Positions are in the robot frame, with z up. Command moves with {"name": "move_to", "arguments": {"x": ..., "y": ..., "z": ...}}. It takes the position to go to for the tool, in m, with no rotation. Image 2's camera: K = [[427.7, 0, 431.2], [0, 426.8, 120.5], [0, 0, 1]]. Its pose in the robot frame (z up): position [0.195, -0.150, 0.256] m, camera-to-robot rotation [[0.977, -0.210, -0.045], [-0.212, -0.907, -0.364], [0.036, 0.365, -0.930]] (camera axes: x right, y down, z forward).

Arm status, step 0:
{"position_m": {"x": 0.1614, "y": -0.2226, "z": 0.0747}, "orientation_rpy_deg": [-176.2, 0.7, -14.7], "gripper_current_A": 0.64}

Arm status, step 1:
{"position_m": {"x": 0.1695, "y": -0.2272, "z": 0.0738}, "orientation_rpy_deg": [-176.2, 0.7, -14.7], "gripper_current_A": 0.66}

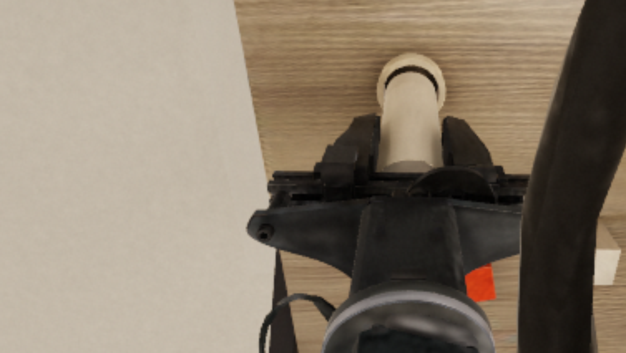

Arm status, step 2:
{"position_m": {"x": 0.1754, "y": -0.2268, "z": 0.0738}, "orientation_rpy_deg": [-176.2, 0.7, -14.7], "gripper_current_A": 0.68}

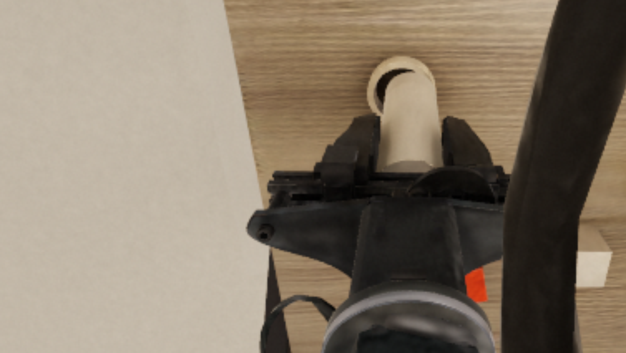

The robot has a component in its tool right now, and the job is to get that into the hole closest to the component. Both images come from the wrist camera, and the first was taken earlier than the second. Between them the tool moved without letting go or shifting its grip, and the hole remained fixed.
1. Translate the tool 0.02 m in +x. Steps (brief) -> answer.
Now at {"x": 0.1754, "y": -0.2268, "z": 0.0738}
Move by {"x": 0.0200, "y": 0.0000, "z": 0.0000}
x: 0.1754 + 0.0200 = 0.1954
y: -0.2268 + 0.0000 = -0.2268
z: 0.0738 + 0.0000 = 0.0738
=> {"name": "move_to", "arguments": {"x": 0.1954, "y": -0.2268, "z": 0.0738}}
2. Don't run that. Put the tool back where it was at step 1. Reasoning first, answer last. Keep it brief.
Now at {"x": 0.1754, "y": -0.2268, "z": 0.0738}
Move by {"x": -0.0059, "y": -0.0004, "z": 0.0000}
x: 0.1754 - 0.0059 = 0.1695
y: -0.2268 - 0.0004 = -0.2272
z: 0.0738 + 0.0000 = 0.0738
=> {"name": "move_to", "arguments": {"x": 0.1695, "y": -0.2272, "z": 0.0738}}
